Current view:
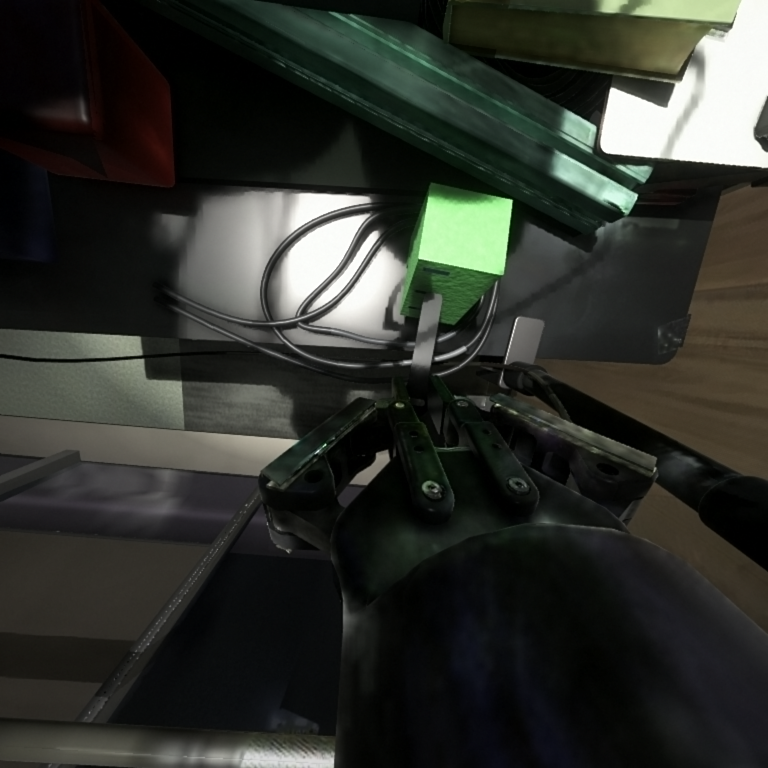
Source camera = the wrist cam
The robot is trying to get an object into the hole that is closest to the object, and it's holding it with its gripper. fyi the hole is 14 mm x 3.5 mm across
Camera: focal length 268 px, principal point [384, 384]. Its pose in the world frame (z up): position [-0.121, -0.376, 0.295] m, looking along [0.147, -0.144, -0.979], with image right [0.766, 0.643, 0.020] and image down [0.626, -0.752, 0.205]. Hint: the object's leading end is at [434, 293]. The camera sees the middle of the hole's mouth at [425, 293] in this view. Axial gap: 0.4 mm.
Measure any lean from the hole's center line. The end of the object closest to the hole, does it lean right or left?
It leans right.
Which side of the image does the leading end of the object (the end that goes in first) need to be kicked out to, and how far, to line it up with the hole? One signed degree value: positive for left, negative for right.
2°
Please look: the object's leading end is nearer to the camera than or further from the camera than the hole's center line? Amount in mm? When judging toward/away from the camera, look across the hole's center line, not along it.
1.9 mm nearer
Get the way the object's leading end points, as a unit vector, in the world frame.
[-0.48, 0.86, -0.16]
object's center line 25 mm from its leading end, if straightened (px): [428, 329]
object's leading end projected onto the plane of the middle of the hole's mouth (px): [434, 292]
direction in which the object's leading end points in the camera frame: [0.18, -0.98, -0.04]
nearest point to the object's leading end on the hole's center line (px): [425, 293]
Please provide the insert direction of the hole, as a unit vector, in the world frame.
[-0.47, 0.82, -0.32]
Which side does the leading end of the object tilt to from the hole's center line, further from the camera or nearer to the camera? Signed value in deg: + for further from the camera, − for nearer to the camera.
-9
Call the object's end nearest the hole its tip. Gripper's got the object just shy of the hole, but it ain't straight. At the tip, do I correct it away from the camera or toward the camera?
Away
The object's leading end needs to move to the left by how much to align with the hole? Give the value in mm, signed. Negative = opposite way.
5.4
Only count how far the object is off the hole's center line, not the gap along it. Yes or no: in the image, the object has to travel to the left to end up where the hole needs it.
Yes
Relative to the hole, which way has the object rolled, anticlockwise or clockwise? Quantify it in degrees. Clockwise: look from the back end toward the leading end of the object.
6° anticlockwise
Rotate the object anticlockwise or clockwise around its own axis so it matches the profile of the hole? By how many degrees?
6° clockwise
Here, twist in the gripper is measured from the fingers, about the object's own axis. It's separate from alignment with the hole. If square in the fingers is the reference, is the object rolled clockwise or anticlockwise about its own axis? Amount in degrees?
7° anticlockwise
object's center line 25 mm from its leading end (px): [427, 331]
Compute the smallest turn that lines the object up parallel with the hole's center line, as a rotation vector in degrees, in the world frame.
[-8, -5, 0]
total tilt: 9°
